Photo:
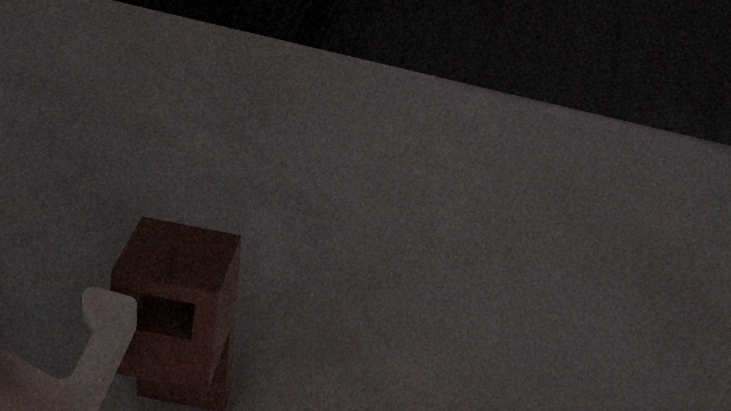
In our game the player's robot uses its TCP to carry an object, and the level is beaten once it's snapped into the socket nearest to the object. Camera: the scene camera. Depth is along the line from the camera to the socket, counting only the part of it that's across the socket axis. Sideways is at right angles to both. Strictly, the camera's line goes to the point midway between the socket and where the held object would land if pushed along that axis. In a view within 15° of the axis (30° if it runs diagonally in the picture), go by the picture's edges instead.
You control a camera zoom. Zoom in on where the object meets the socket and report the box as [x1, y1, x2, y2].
[10, 170, 250, 410]
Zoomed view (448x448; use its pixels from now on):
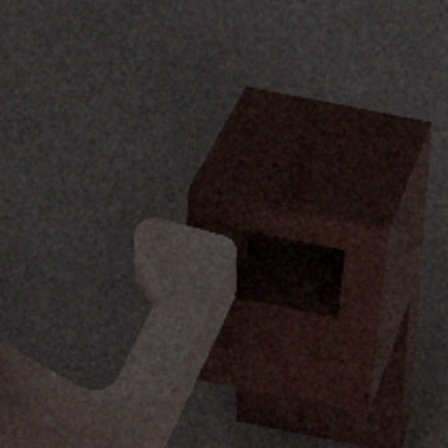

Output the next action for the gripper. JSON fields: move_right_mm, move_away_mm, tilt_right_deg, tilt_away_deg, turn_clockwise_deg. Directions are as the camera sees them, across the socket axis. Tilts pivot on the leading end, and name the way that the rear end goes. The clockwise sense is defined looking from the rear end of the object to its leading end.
{"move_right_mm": 11.7, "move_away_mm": 4.5, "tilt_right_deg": -1, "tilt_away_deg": -16, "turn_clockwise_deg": -2}

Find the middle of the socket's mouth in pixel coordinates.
[283, 273]

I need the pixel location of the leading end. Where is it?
[193, 248]

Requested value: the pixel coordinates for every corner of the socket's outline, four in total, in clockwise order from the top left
[228, 227], [344, 250], [337, 317], [223, 295]

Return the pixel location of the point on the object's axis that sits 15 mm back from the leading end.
[147, 340]

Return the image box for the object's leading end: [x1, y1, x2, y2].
[145, 214, 240, 282]

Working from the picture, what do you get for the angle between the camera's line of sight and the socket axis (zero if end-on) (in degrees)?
38 degrees

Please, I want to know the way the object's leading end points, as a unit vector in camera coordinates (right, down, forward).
[0.21, -0.68, 0.70]

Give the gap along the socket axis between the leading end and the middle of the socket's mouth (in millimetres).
9.1 mm

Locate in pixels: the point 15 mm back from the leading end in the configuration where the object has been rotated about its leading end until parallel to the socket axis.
[155, 318]

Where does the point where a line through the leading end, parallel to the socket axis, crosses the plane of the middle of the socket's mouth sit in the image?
[213, 209]
